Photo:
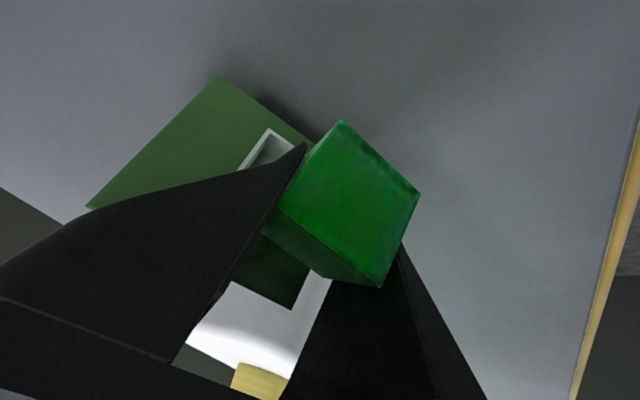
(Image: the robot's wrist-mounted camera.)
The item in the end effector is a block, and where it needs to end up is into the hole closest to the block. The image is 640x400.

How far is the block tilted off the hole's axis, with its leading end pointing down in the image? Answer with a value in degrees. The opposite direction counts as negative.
-1
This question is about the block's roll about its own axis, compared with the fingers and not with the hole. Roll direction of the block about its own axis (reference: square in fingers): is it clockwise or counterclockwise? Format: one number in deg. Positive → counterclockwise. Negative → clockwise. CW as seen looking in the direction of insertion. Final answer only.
-6
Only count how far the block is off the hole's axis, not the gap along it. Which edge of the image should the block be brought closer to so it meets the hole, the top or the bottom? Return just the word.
top
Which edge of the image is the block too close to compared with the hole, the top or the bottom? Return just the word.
bottom
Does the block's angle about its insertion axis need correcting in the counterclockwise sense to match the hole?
Yes.
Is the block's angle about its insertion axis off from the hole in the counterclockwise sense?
No.
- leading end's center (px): (310, 217)
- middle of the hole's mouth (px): (286, 186)
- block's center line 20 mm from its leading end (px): (331, 210)
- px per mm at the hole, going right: 2.1
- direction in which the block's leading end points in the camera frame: [-0.43, 0.21, 0.88]
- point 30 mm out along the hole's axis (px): (310, 162)
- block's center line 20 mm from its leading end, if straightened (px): (331, 208)
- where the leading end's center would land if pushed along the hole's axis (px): (307, 219)
